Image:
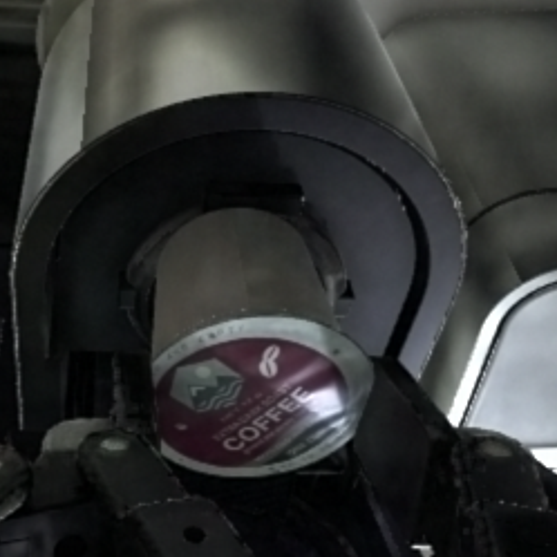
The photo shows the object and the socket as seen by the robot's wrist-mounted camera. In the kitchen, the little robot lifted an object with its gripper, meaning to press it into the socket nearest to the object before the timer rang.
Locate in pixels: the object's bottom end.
[232, 268]

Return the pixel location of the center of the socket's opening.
[235, 305]

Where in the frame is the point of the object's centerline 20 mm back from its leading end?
[241, 323]

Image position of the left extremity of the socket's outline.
[148, 316]

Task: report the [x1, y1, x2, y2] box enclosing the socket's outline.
[149, 236, 324, 363]

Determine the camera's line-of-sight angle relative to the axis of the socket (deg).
44

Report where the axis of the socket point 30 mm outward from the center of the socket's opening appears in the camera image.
[247, 392]

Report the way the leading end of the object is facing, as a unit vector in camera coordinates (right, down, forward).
[-0.01, -0.68, 0.74]

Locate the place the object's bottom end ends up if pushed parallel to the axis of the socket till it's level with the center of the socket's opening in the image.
[231, 264]

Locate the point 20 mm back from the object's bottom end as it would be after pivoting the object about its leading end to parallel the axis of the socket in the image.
[239, 325]

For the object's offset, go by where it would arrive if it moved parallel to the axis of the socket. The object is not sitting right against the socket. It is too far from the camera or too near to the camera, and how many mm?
Too near to the camera, by 14.1 mm.

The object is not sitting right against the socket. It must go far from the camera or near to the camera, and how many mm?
Far from the camera, by 14.1 mm.

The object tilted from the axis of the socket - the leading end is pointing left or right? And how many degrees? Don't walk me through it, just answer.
1° left

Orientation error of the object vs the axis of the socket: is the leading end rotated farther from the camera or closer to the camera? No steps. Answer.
farther
